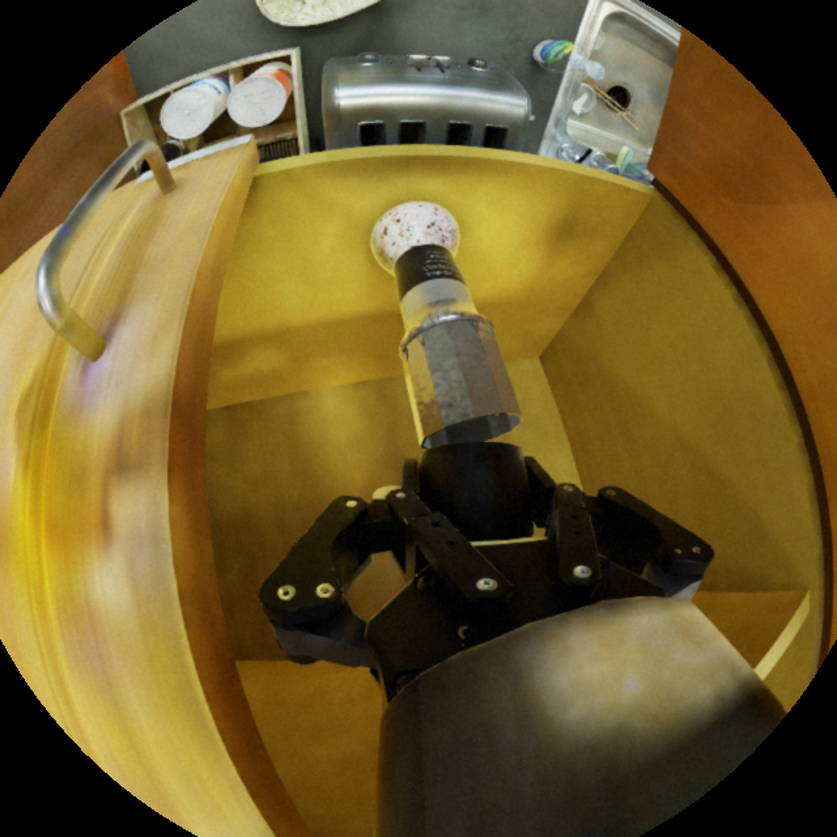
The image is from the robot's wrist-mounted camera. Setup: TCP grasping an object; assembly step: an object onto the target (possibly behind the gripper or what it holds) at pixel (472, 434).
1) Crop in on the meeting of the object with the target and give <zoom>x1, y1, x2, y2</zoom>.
<zoom>390, 370, 610, 590</zoom>
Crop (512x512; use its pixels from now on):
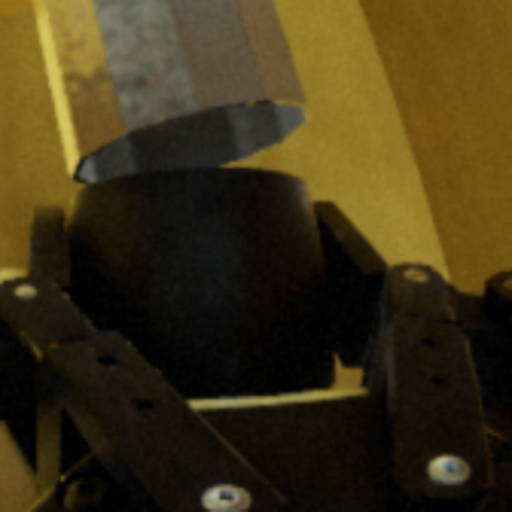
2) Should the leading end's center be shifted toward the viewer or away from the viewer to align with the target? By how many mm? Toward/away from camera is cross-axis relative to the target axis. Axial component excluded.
Unclear from this view: probably between 19 mm toward and 8 mm toward. I'd look again from closer, or from another side.
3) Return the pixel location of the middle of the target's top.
(193, 149)
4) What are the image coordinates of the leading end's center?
(189, 193)
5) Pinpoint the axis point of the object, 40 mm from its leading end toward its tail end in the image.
(196, 380)
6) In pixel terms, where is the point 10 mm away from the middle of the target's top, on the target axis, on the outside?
(205, 197)
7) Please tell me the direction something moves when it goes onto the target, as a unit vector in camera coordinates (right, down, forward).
[-0.20, -0.92, 0.33]
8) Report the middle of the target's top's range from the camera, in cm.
15.3 cm
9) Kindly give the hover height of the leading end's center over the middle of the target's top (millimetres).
6 mm
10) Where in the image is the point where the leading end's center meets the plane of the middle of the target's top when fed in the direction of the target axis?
(183, 167)
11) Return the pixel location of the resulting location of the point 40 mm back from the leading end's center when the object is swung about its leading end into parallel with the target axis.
(233, 375)
